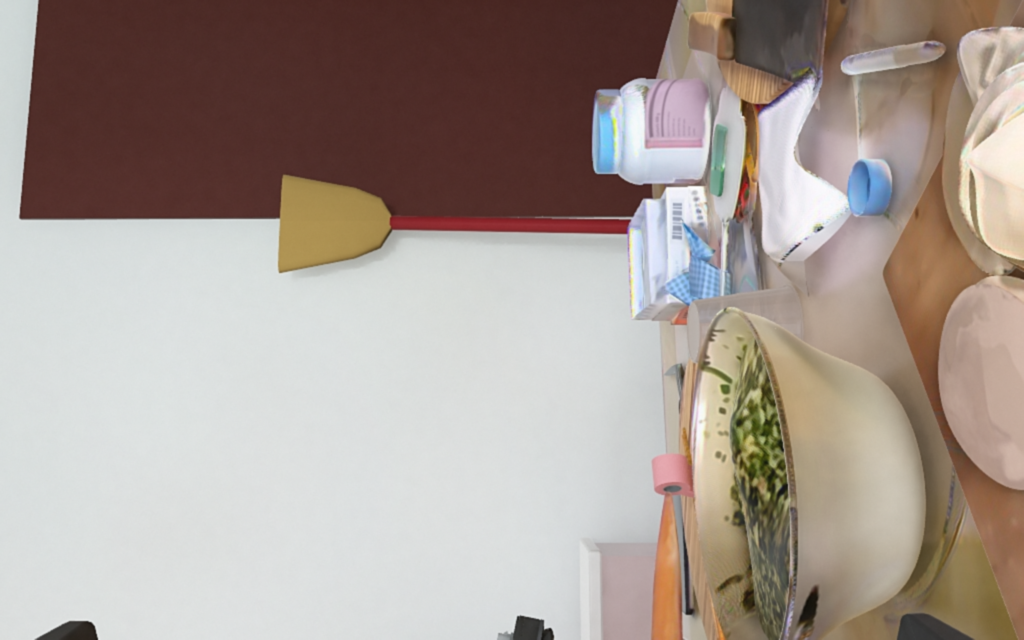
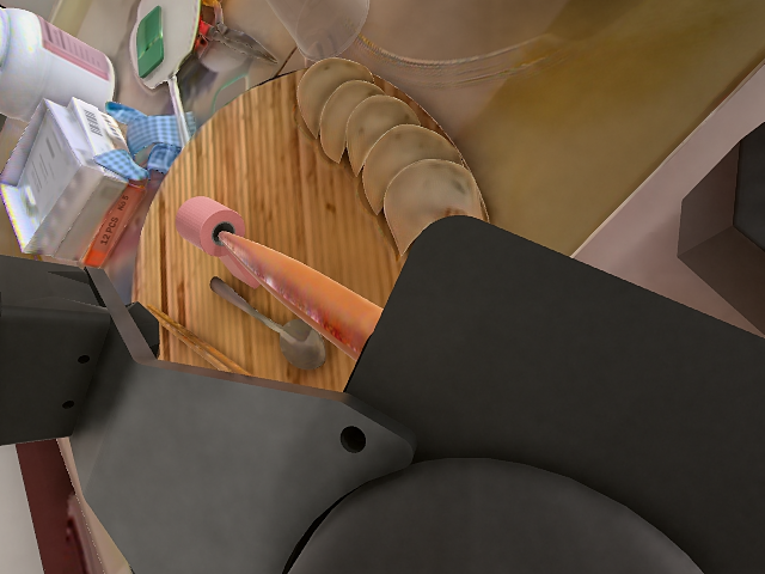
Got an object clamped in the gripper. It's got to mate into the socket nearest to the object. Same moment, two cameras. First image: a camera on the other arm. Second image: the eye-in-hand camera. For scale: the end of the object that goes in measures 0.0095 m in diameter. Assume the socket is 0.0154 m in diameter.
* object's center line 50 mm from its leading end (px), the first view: (667, 544)
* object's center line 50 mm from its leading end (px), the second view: (263, 263)
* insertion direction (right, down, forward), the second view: [-0.80, -0.41, 0.44]
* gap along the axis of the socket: 3.1 mm
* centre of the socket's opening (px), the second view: (223, 233)
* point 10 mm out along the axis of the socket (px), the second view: (232, 239)
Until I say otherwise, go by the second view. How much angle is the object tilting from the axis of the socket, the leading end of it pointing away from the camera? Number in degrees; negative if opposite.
6.1
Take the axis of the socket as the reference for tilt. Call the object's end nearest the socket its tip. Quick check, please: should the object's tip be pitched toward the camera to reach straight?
Yes
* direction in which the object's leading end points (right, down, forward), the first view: [0.11, -0.84, 0.53]
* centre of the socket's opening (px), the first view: (672, 488)
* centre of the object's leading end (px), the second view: (221, 234)
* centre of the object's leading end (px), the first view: (668, 492)
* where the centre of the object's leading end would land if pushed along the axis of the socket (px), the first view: (668, 489)
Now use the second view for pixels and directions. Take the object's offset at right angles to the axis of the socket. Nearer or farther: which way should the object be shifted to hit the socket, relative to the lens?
Farther
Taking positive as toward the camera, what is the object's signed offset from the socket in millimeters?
+3.7 mm
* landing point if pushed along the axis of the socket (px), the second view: (218, 233)
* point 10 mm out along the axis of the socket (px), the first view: (673, 499)
